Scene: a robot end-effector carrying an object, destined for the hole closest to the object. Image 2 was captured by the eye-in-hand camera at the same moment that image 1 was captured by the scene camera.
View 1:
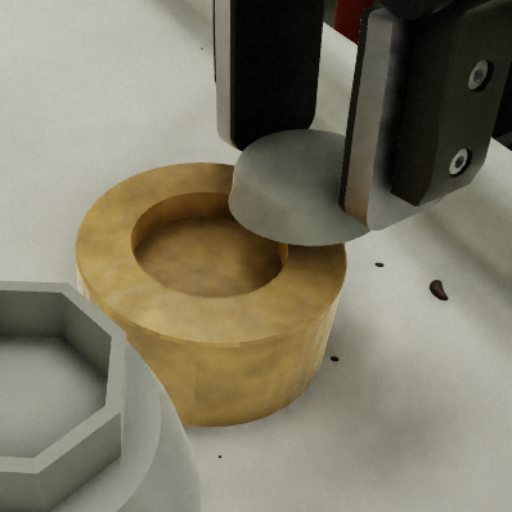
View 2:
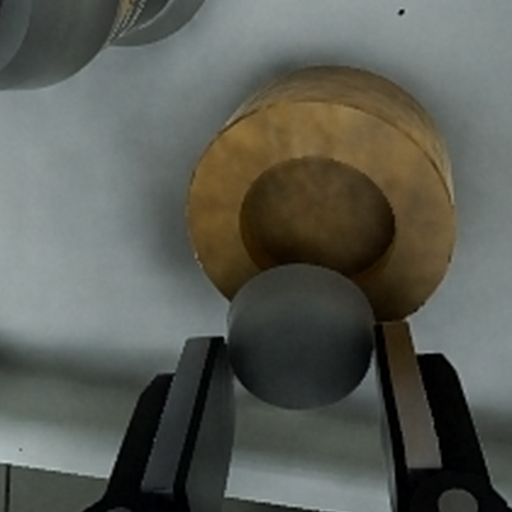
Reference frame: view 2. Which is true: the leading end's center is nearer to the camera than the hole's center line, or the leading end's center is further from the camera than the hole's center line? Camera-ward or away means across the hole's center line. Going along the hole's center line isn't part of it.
further
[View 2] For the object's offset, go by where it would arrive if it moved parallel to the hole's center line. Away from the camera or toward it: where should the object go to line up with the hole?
Toward it
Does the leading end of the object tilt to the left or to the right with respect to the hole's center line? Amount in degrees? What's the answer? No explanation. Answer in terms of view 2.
left, 8°
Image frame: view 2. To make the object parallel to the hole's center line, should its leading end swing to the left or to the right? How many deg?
right, 8°
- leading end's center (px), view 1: [304, 202]
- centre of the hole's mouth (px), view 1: [208, 240]
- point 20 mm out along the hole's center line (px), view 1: [216, 158]
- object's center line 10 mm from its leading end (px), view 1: [308, 157]
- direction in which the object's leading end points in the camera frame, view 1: [0.08, 0.81, 0.58]
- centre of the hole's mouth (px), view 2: [316, 230]
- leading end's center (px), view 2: [300, 327]
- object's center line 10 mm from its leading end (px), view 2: [299, 360]
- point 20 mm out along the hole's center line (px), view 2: [298, 286]
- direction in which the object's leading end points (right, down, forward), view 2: [0.03, -0.39, 0.92]
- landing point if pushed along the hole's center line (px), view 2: [304, 314]
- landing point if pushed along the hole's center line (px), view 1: [300, 219]
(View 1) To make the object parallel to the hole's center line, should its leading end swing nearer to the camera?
no
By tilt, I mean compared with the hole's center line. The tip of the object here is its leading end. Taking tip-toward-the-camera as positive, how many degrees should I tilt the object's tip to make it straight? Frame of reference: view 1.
-6 degrees
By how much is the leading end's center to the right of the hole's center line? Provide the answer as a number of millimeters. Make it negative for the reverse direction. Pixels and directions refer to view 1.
17.3
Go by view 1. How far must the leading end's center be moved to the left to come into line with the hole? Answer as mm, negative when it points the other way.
17.3
